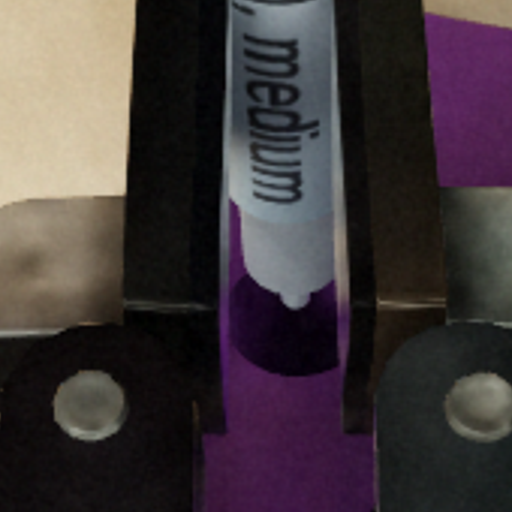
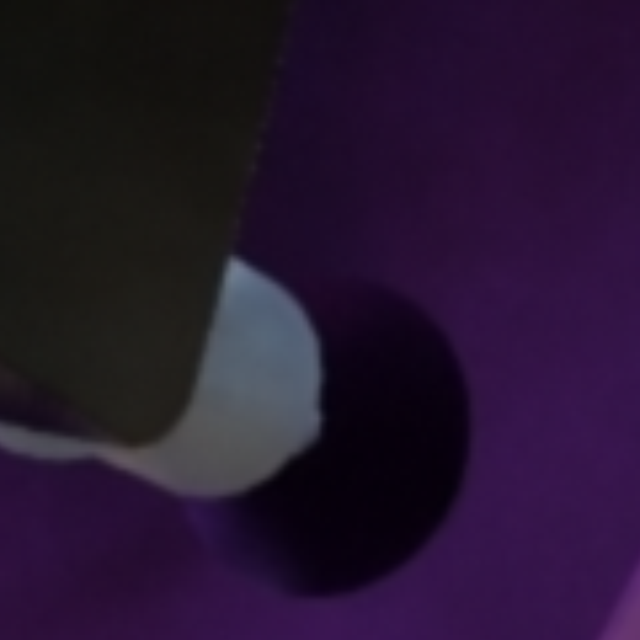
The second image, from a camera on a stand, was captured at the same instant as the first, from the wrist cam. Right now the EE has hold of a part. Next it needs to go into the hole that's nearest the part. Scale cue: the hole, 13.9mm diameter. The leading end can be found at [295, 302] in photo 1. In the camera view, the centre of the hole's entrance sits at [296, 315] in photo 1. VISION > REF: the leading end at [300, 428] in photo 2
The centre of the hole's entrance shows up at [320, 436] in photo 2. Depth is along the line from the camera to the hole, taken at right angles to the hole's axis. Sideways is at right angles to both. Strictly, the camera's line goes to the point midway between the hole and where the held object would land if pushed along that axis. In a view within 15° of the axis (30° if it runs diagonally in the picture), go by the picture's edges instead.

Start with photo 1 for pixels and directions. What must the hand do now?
It's lined up and straight, so push it straight in.
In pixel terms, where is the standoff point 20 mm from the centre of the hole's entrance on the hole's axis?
[295, 196]
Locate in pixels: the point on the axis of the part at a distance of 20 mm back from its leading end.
[291, 184]
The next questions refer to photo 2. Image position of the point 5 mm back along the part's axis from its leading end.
[254, 404]
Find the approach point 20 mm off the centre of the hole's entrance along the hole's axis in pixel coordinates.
[113, 339]
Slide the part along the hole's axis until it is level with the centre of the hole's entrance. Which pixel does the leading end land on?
[322, 438]
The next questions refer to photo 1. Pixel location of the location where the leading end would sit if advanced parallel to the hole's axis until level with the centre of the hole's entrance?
[295, 314]
